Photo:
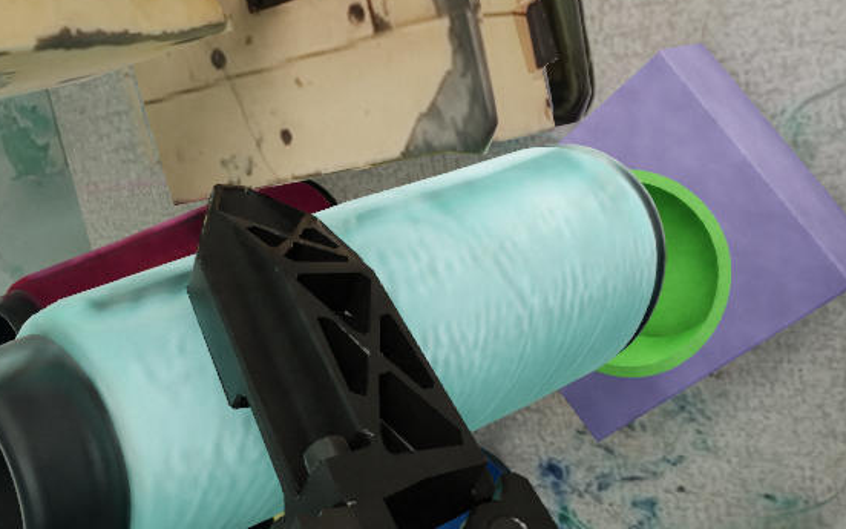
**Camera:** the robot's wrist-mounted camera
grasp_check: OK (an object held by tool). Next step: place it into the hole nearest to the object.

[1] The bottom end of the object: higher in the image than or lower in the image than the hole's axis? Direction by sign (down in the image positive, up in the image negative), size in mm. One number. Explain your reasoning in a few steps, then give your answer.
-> Leading end at x=555, y=256, hole at x=619, y=273
Gap along the axis ≈ 62.0 mm
Pushed straight in, it lands at x=626, y=212
Its miss has a component of 61.7 px up in the image
Scale that way ≈ 2.62 px/mm
Offset = 61.7 / 2.62 = 23.5 mm
Final answer: -23.5

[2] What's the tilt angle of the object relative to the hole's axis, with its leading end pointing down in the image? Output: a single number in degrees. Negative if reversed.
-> 3

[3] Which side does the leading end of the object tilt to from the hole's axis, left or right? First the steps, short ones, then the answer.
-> Leading end at x=555, y=256
50 mm back along its center line: x=454, y=295
If it were straight, that would be at x=471, y=308
The difference has a component of 18.1 px left
At about 3.5 px/mm, that's 18.1 / 3.5 = 5.2 mm
Its tail end leans asin(5.2 / 50) = 6° that way, so its leading end points right
Final answer: Right

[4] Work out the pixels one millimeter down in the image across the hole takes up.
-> 2.6

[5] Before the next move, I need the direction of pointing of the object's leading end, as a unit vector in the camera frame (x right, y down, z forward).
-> [0.59, -0.16, 0.79]

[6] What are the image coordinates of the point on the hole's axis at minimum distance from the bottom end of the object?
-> x=548, y=328
